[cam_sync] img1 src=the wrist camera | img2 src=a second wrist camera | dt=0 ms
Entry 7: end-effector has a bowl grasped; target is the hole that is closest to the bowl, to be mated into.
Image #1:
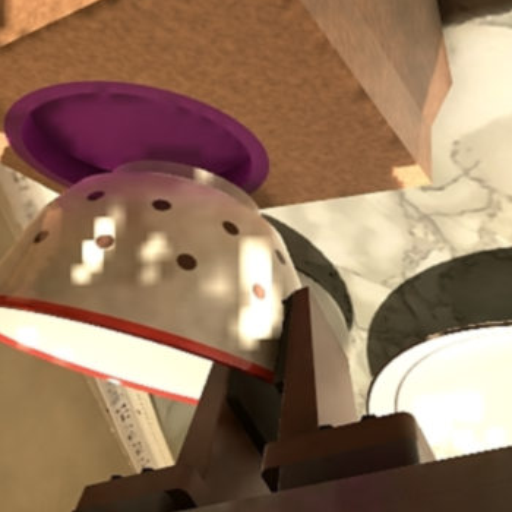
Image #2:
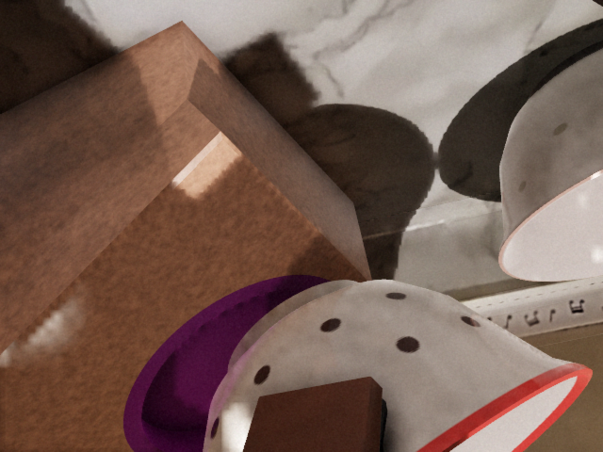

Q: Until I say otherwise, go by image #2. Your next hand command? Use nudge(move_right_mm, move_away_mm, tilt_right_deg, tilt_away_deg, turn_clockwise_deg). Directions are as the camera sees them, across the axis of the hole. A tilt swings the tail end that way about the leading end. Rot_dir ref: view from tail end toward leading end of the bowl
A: nudge(-21.1, 9.6, 4, -6, 0)

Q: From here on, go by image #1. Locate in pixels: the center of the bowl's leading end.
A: (184, 200)

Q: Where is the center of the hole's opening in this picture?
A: (136, 158)

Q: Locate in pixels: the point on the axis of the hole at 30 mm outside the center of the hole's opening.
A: (121, 243)

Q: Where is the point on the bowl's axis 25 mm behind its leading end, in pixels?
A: (165, 266)

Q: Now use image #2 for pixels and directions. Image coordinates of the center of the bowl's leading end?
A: (302, 338)

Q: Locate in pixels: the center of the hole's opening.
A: (251, 376)

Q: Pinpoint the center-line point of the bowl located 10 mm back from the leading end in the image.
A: (318, 362)

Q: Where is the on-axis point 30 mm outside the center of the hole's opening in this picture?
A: (297, 448)

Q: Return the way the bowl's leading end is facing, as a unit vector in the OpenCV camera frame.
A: [-0.50, -0.63, 0.59]

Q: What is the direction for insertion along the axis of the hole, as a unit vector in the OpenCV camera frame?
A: [-0.53, -0.53, 0.66]

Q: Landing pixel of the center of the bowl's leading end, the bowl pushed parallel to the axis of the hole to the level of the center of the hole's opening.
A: (292, 326)

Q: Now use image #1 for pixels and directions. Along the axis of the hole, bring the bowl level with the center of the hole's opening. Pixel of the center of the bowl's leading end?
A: (186, 184)
